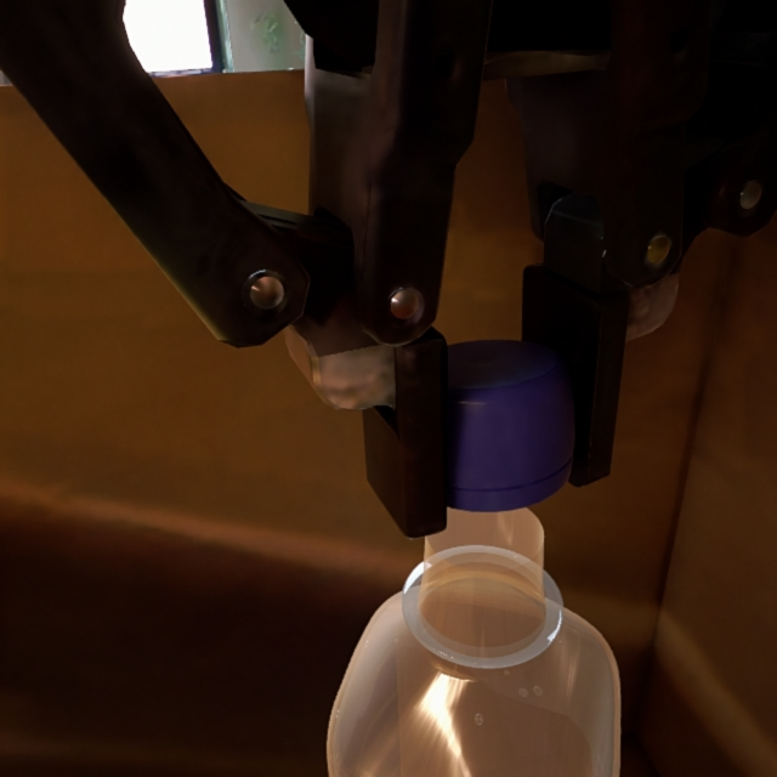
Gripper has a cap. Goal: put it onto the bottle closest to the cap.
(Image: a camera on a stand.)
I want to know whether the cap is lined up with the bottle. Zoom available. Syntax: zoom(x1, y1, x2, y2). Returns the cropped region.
zoom(280, 330, 630, 680)
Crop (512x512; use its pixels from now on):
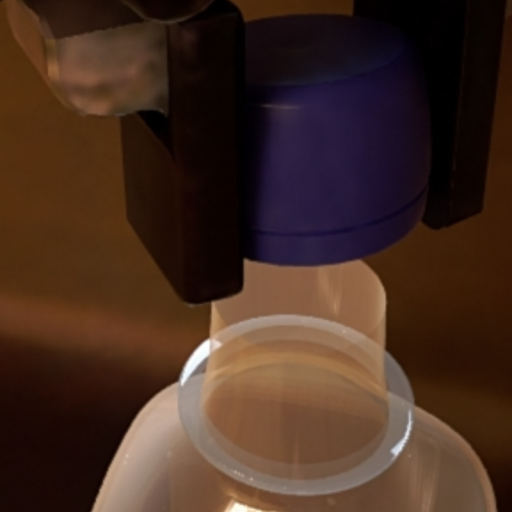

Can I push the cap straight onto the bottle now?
No. Tilt the cap's upper end 5° right and 7° toward the camera, pivoting on its leading end. Then push it straight on.

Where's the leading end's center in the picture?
[307, 208]

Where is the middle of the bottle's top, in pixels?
[298, 293]

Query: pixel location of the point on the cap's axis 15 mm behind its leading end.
[300, 99]

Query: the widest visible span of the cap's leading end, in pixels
233

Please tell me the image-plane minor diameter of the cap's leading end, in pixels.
111

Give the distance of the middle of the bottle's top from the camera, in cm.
14.2 cm

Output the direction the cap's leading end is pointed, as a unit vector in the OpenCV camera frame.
[0.11, 0.93, 0.36]

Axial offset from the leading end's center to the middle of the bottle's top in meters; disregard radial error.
0.0139 m

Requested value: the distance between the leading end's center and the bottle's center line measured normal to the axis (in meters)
0.0008
